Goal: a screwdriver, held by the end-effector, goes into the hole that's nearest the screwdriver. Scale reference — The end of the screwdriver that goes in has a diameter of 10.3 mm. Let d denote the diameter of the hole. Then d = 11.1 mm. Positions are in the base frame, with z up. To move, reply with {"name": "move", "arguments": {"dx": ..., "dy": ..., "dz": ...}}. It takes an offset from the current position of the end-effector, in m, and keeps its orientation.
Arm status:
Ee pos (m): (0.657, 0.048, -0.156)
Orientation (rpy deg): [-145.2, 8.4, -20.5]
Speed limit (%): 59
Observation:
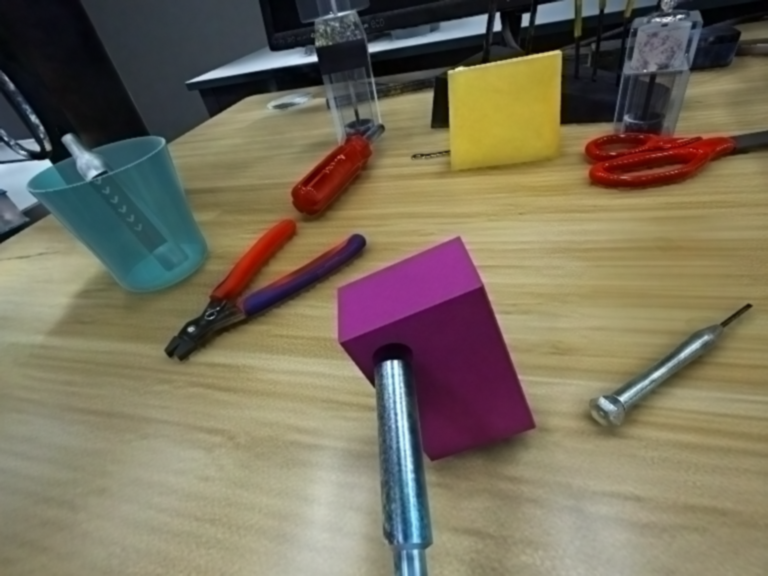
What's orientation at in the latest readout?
[-145.2, 8.4, -20.5]
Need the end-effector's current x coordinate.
0.657 m
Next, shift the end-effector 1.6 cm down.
{"name": "move", "arguments": {"dx": 0.000, "dy": 0.000, "dz": -0.016}}
